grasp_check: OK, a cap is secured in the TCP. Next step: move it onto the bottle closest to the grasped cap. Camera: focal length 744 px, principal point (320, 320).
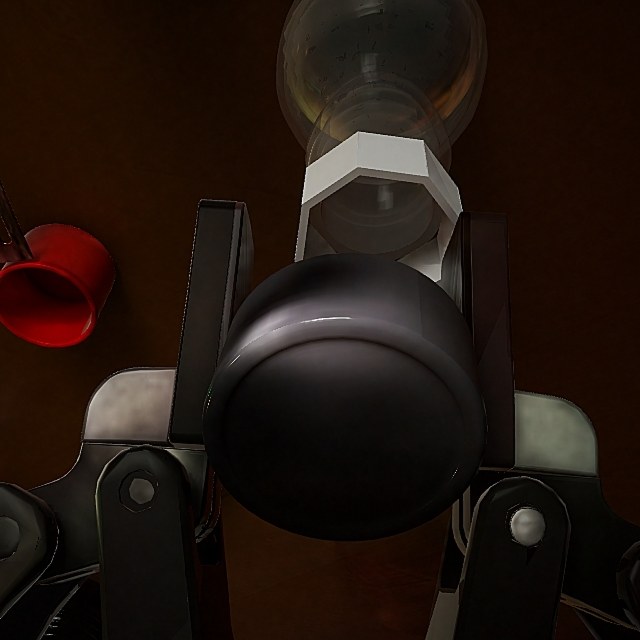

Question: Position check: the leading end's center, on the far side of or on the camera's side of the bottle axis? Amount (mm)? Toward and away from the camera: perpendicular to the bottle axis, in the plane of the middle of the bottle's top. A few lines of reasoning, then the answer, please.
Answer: Leading end at (347, 361), bottle at (377, 244)
Gap along the axis ≈ 31.2 mm
Pushed straight on, it lands at (350, 243)
Its miss has a component of 1.6 px towards the camera
Scale that way ≈ 4.86 px/mm
Offset = 1.6 / 4.86 = 0.3 mm
Answer: Camera's side, 0.3 mm
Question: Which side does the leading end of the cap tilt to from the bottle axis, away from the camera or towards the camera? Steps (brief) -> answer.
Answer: If it were straight, the cap would be seen about 41° from end-on
It's seen about 35° from end-on
Its back end leans 41 - 35 = 6° towards the camera, so its leading end points away from the camera
Answer: Away
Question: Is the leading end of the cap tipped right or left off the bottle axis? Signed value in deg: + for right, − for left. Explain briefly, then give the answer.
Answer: Leading end at (347, 361)
10 mm back along its center line: (344, 406)
If it were straight, that would be at (346, 412)
The difference has a component of 1.7 px left
At about 7.65 px/mm, that's 1.7 / 7.65 = 0.2 mm
Its back end leans asin(0.2 / 10) = 1° that way, so its leading end points right
Answer: 1
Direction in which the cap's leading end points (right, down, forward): [0.07, -0.53, 0.84]
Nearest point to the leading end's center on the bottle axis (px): (381, 363)
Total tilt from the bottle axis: 6°
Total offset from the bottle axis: 4.7 mm
